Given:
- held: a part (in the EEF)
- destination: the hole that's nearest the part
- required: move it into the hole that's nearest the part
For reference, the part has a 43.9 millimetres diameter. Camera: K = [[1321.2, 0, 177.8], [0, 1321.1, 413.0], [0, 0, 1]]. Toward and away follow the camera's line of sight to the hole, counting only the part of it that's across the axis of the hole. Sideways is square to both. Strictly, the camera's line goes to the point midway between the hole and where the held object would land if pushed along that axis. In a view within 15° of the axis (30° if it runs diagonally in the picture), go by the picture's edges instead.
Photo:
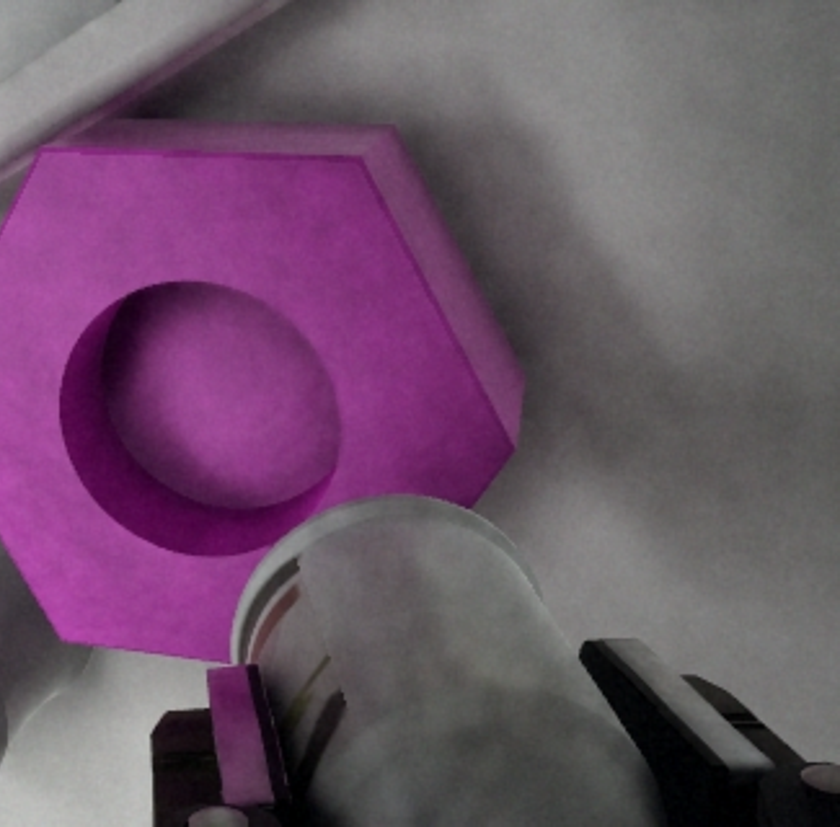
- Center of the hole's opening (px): (196, 423)
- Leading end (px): (387, 639)
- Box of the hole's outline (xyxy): [59, 280, 341, 556]
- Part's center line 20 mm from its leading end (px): (417, 711)
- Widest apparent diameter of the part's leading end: 316 px
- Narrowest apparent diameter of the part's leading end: 282 px
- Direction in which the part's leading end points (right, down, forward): [-0.04, -0.28, 0.96]
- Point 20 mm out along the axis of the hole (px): (161, 465)
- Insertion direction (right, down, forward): [0.28, -0.32, 0.91]
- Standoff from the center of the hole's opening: 35 mm
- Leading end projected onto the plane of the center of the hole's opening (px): (415, 539)
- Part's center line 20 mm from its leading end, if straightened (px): (365, 714)

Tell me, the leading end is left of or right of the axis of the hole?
Right

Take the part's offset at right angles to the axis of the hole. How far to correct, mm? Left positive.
41 mm

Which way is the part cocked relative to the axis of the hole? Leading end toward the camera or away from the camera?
Away

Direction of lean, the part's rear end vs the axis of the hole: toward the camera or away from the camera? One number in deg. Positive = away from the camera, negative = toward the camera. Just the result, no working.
-10

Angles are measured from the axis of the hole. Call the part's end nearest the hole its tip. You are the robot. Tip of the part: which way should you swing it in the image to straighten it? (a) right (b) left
a

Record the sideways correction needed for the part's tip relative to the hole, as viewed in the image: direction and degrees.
Right, 16°
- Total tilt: 18°
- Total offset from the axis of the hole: 41 mm
